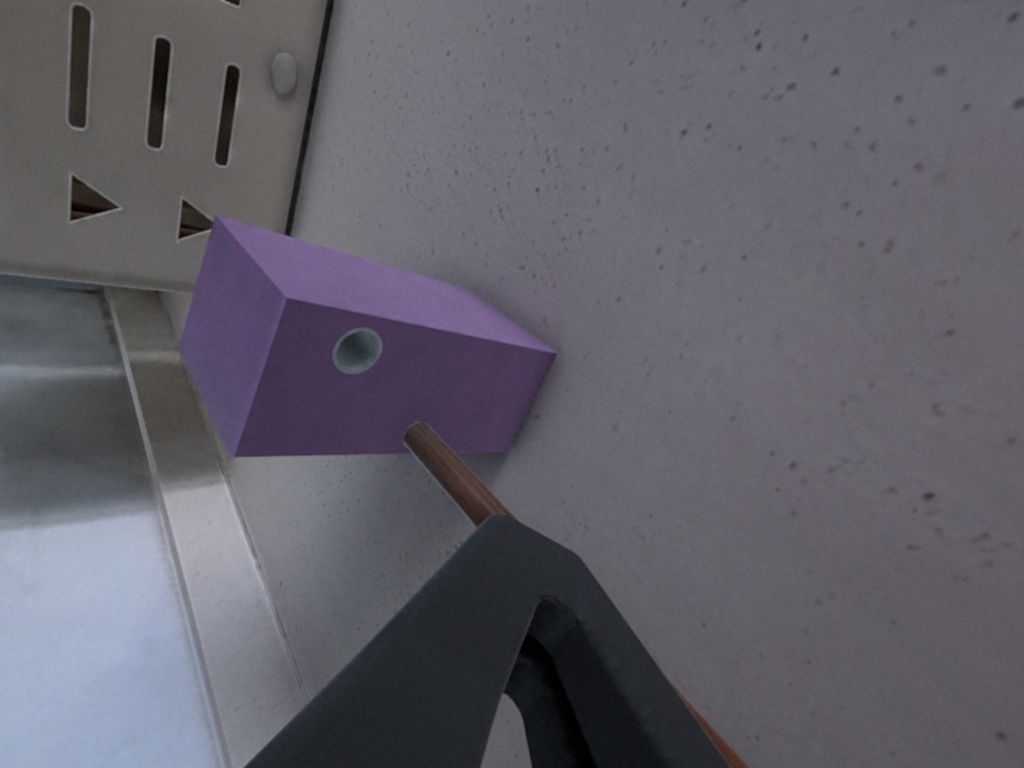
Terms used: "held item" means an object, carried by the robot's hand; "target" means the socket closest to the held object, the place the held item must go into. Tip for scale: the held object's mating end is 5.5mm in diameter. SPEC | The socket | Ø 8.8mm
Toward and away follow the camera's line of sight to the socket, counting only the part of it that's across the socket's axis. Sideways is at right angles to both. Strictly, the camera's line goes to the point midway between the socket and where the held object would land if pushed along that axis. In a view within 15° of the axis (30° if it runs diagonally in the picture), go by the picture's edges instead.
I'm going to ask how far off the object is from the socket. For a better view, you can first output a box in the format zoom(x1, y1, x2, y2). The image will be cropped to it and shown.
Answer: zoom(240, 250, 510, 520)
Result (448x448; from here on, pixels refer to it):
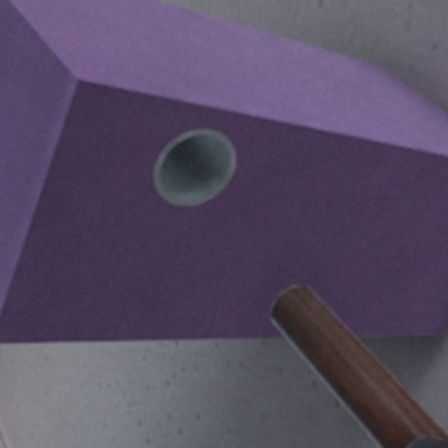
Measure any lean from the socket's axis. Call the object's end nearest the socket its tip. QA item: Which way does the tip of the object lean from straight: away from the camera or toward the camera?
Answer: The tip leans 14° toward the camera.
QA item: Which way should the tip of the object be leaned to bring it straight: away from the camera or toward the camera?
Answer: The tip should be leaned 14° away from the camera.
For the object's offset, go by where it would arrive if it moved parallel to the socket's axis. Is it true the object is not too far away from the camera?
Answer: Yes
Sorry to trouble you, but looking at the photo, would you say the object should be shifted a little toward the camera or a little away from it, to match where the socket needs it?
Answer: away
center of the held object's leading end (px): (286, 299)
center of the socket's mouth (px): (196, 168)
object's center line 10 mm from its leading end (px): (351, 370)
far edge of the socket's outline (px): (215, 189)
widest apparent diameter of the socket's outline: 75 px
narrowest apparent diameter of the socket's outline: 59 px
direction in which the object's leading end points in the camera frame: [-0.67, -0.63, 0.40]
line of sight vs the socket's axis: 38°
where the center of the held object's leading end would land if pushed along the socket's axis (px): (171, 168)
